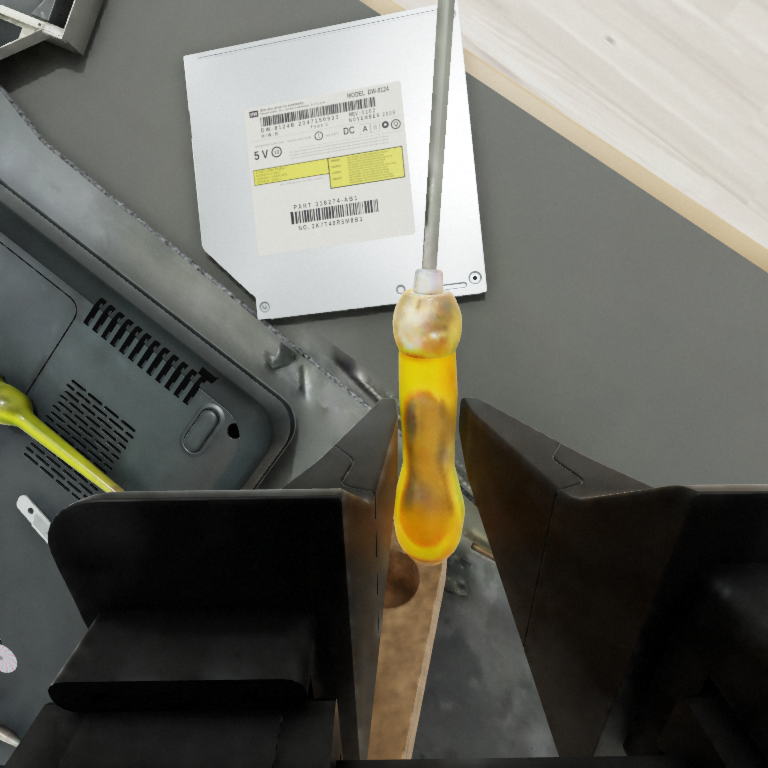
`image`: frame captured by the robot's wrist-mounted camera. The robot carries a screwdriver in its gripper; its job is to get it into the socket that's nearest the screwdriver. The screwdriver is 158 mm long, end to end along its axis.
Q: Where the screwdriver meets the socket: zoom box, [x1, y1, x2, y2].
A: [180, 250, 630, 700]
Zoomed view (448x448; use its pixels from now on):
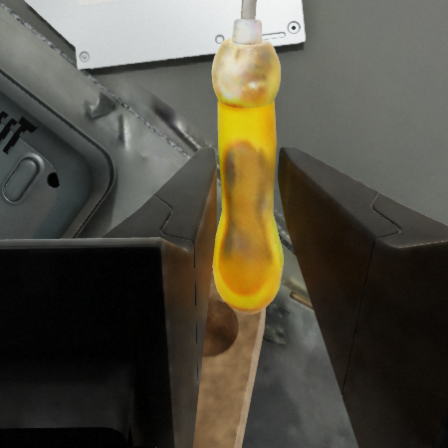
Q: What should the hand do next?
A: Swing the screwdriver's back end 8° closer to the camera, pivoting on its leading end. Shift the screwdriver 13.6 mm left and 4.7 mm farther from the camera. Then push it straight in.
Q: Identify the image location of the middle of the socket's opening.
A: [205, 324]
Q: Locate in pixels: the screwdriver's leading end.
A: [246, 300]
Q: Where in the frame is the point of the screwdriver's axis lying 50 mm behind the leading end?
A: [249, 157]
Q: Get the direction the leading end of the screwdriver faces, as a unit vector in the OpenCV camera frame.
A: [0.03, 0.93, 0.38]
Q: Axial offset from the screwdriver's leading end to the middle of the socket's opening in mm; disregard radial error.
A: 19.8 mm
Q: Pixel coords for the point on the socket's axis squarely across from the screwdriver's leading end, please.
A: [204, 287]
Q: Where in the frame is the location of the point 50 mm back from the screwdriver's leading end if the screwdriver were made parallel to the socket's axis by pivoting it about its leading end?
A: [252, 171]
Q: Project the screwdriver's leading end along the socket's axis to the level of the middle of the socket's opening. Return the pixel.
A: [245, 338]
